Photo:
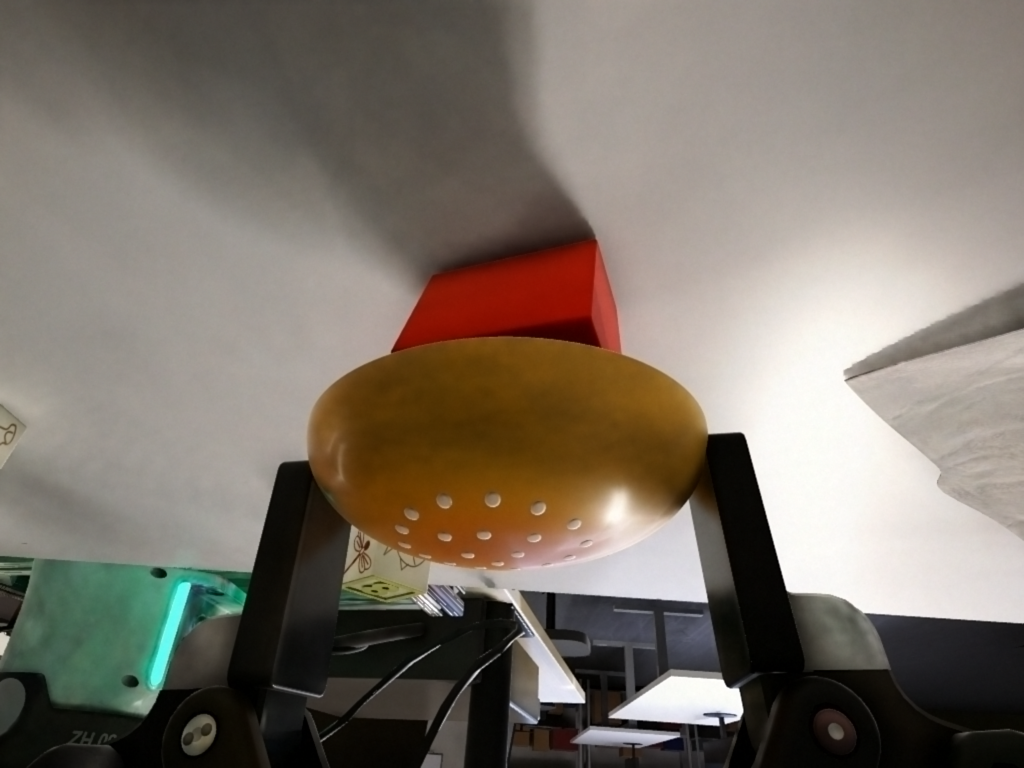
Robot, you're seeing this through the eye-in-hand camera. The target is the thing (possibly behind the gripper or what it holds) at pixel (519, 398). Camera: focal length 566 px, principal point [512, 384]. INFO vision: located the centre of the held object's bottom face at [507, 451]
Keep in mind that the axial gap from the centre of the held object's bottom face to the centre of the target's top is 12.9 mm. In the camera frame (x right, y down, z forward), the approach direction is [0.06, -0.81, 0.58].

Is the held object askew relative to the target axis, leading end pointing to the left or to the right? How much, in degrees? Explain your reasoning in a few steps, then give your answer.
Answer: Leading end at [507, 451]
10 mm back along its center line: [507, 500]
If it were straight, that would be at [504, 499]
The difference has a component of 3.3 px to the right
At about 5.44 px/mm, that's 3.3 / 5.44 = 0.6 mm
Its tail end leans asin(0.6 / 10) = 3° that way, so its leading end points to the left
Answer: Left, 3°
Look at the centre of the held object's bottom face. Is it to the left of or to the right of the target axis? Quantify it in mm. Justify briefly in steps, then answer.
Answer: Leading end at [507, 451], target at [519, 398]
Gap along the axis ≈ 12.9 mm
Pushed straight on, it lands at [511, 396]
Its miss has a component of 8.0 px to the left
Scale that way ≈ 4.82 px/mm
Offset = 8.0 / 4.82 = 1.7 mm
Answer: Left, 1.7 mm
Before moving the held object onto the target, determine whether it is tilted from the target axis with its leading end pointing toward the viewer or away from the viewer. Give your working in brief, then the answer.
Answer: If it were straight, the held object would be seen about 62° from end-on
It's seen about 64° from end-on
Its tail end leans 64 - 62 = 2° away from the viewer, so its leading end points toward the viewer
Answer: Toward
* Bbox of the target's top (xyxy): [386, 316, 632, 455]
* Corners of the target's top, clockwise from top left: [386, 353], [592, 316], [632, 436], [469, 455]
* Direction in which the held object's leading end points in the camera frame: [0.00, -0.84, 0.54]
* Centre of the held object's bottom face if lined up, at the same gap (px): [516, 453]
